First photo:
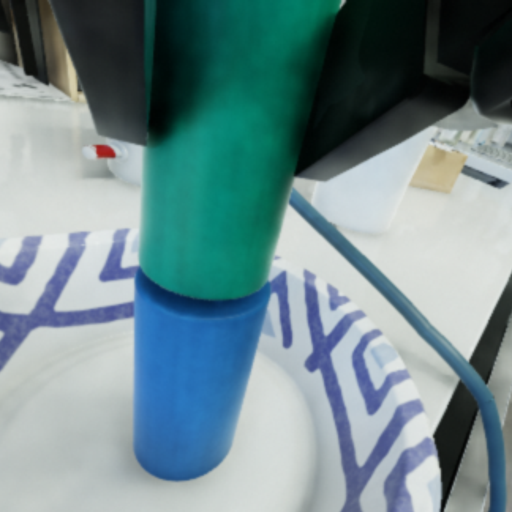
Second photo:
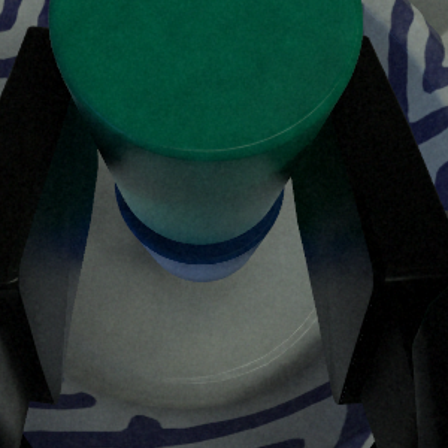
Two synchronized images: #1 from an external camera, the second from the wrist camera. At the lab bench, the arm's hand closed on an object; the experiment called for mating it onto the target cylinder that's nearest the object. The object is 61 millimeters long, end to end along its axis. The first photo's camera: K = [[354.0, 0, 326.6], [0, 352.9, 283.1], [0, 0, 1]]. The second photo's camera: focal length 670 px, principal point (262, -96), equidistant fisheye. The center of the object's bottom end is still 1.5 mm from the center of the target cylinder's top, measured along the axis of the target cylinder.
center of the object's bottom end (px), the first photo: (207, 264)
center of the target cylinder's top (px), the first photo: (208, 276)
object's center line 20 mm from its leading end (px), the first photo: (220, 181)
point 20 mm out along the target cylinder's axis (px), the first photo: (219, 193)
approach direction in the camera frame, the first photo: [-0.28, 0.82, 0.50]
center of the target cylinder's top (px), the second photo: (199, 180)
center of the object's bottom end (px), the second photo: (199, 163)
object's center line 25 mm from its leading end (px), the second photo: (201, 121)
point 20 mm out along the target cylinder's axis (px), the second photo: (198, 151)
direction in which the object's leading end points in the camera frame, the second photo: [-0.10, 0.58, 0.81]
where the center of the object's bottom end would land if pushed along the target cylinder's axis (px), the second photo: (199, 165)
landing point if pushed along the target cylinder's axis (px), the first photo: (207, 270)
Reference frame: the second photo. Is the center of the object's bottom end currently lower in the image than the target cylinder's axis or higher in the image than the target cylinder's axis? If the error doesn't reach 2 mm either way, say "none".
higher
